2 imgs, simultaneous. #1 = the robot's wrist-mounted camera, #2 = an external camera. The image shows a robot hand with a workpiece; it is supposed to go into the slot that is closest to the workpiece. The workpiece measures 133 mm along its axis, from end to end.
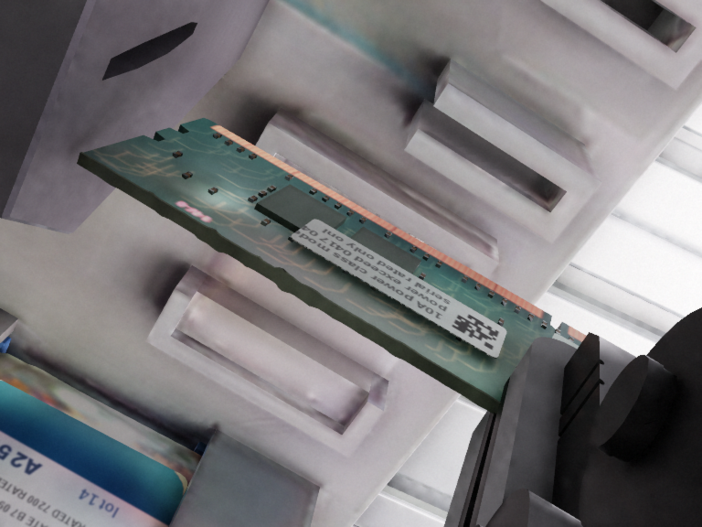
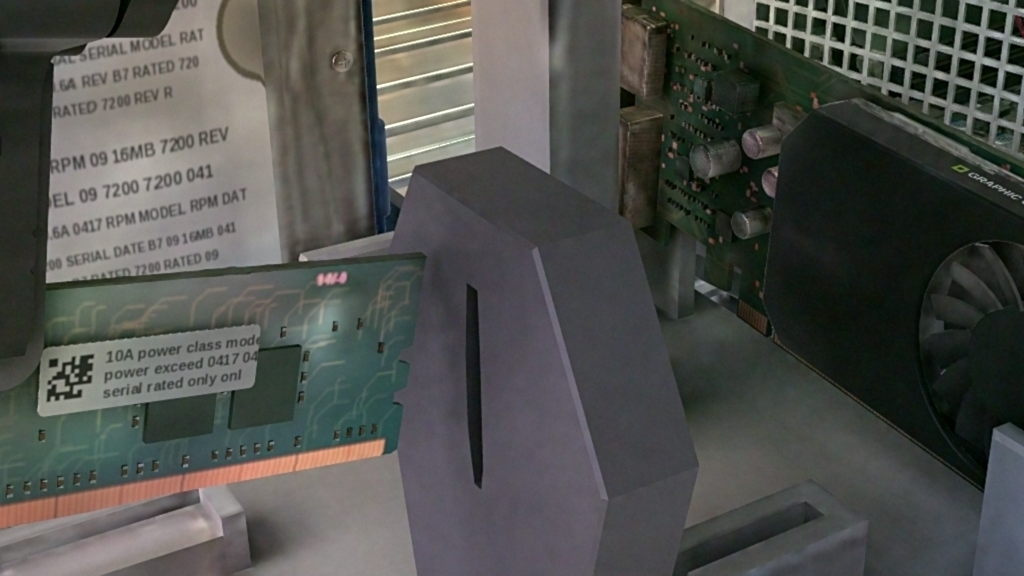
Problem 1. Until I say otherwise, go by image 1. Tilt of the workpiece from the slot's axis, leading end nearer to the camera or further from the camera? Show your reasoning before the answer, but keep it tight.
If it were straight, the workpiece would be seen about 79° from end-on
It's seen about 66° from end-on
Its rear end leans 79 - 66 = 13° nearer to the camera, so its leading end points further from the camera
Answer: further
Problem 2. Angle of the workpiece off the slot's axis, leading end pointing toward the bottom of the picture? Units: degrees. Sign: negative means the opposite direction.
+1
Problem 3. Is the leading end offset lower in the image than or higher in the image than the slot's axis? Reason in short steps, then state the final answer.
Leading end at x=148, y=136, slot at x=155, y=48
Gap along the axis ≈ 4.4 mm
Pushed straight in, it lands at x=120, y=119
Its miss has a component of 79.3 px toward the bottom of the picture
Scale that way ≈ 7.48 px/mm
Offset = 79.3 / 7.48 = 10.6 mm
Answer: lower
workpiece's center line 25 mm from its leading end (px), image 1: x=304, y=227
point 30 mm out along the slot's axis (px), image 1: x=350, y=166
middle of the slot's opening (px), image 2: x=473, y=389
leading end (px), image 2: x=409, y=354
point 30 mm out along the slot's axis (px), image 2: x=272, y=451
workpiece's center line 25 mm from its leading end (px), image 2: x=252, y=375
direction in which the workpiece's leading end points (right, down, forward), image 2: [0.78, -0.08, 0.62]
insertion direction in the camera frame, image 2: [0.86, -0.24, 0.46]
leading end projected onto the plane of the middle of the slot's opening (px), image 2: x=436, y=346
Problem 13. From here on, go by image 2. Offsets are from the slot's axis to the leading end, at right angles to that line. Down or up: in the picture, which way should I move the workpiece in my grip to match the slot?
down
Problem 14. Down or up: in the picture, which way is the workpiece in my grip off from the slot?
up
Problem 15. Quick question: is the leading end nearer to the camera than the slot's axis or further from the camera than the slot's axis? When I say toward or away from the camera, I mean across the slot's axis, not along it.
further
